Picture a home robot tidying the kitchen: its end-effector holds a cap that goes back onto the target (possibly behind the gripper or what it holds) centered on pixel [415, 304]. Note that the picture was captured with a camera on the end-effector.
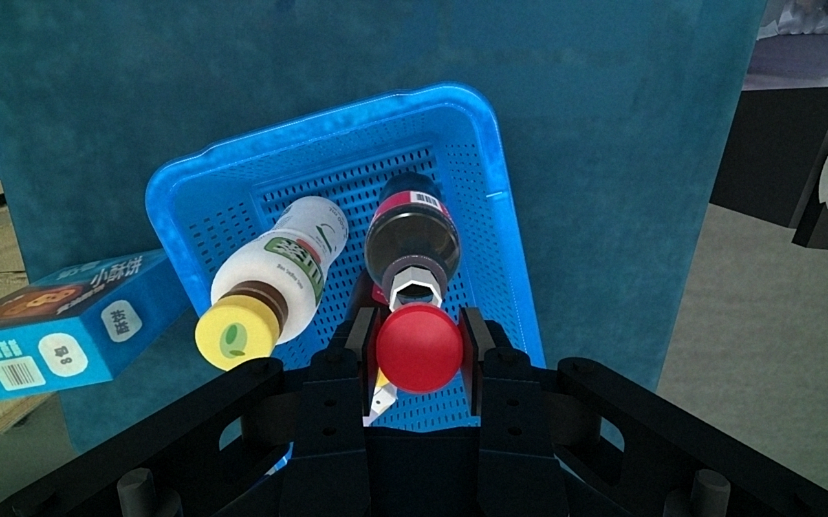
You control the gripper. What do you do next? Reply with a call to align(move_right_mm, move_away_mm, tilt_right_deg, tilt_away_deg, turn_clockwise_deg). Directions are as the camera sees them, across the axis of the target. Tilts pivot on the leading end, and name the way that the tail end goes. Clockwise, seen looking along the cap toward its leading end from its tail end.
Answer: align(-0.5, 2.7, 0, 22, 0)
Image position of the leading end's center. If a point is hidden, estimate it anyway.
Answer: [419, 341]
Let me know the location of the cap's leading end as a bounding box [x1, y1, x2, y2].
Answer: [380, 302, 457, 380]
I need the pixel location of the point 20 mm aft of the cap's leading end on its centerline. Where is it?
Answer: [419, 350]
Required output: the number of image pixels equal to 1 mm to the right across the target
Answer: 2.1
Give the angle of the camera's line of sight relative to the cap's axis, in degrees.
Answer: 9 degrees
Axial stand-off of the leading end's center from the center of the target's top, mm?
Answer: 38.0 mm
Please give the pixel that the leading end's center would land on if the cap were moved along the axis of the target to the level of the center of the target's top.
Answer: [416, 299]
